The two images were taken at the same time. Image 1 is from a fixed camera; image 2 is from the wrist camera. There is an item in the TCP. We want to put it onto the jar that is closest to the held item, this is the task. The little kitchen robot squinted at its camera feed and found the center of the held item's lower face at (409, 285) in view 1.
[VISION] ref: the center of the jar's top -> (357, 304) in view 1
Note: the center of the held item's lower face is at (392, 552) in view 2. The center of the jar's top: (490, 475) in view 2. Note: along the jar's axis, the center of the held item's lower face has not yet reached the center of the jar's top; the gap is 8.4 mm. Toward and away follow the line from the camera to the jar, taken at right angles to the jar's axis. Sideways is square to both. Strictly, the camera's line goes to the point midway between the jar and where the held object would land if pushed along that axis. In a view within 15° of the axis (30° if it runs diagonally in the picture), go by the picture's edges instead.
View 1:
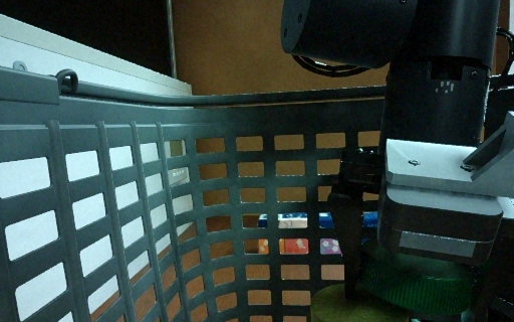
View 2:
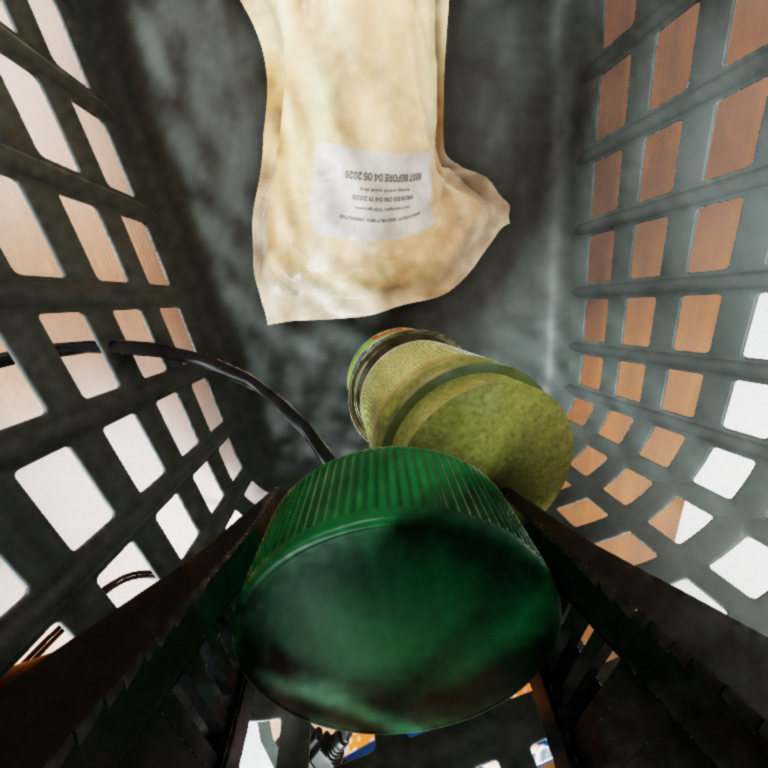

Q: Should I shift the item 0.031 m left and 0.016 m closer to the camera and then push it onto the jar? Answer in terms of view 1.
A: Not yet. Tilt the item's rear end 8° left, pivoting on its leading end. Then make that move, and push it straight on.
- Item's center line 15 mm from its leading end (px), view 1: (413, 263)
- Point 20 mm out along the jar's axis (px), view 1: (356, 273)
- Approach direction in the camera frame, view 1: [0.05, 0.99, 0.10]
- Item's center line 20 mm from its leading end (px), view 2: (399, 646)
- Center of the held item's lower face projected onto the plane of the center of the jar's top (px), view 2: (386, 527)
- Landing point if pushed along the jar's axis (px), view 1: (409, 298)
